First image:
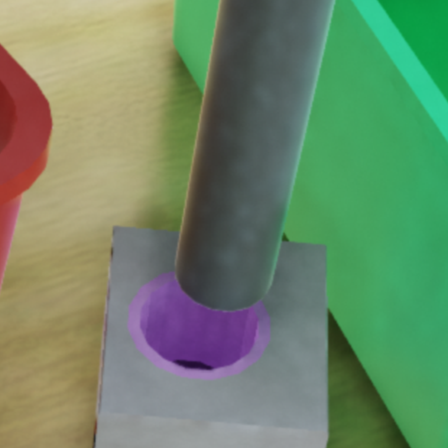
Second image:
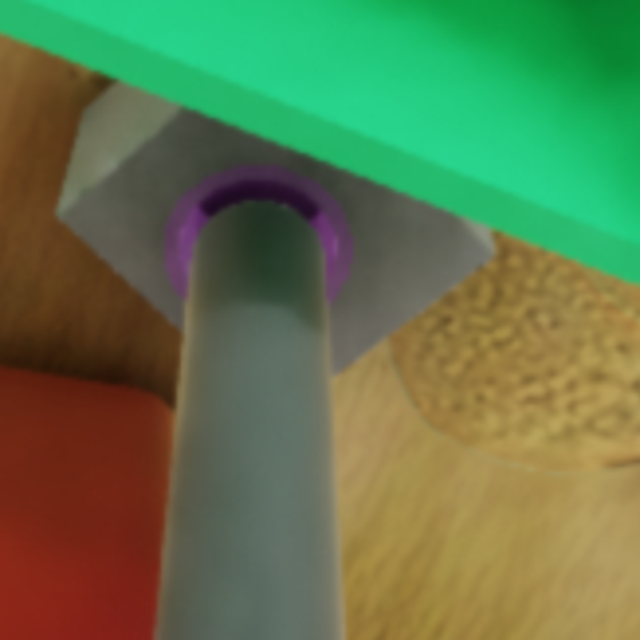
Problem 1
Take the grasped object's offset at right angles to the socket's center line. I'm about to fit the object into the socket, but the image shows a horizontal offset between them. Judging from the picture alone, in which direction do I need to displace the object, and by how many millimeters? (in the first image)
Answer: Left, 3 mm.
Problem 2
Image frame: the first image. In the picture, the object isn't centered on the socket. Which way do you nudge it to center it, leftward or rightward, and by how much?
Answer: Leftward, 3 mm
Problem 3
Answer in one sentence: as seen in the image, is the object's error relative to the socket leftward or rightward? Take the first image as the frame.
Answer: Its error is rightward.
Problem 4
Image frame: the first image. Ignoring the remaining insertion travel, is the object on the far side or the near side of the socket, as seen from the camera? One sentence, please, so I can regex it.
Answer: It is on the far side.
